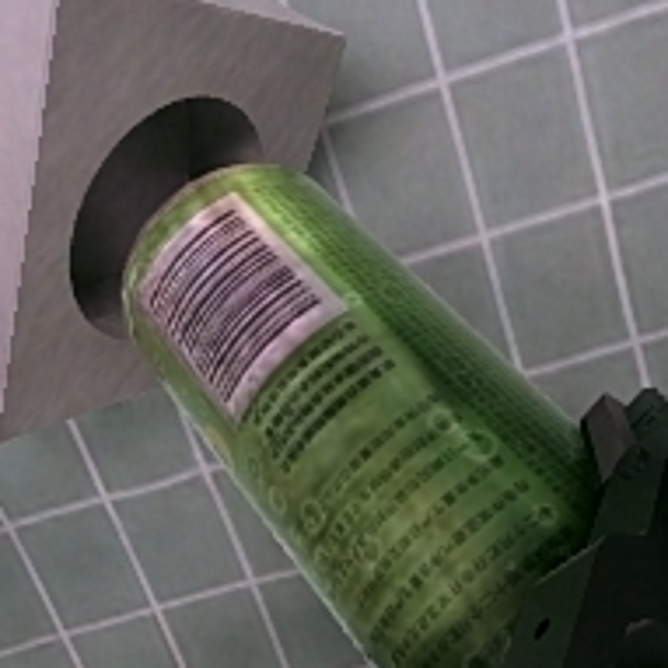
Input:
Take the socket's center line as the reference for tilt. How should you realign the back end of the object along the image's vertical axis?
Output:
Tilt it up
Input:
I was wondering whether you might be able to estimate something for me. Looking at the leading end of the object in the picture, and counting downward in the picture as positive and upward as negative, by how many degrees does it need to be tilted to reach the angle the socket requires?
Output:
+12°
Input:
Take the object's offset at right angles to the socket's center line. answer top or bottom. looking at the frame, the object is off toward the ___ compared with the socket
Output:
bottom
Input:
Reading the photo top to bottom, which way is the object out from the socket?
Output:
Toward the bottom
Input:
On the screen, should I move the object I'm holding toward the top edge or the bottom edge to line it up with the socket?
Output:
top
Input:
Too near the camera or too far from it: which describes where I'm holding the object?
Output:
Too far from it.
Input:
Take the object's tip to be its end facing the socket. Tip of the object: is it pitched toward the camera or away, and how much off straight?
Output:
Away, 11°
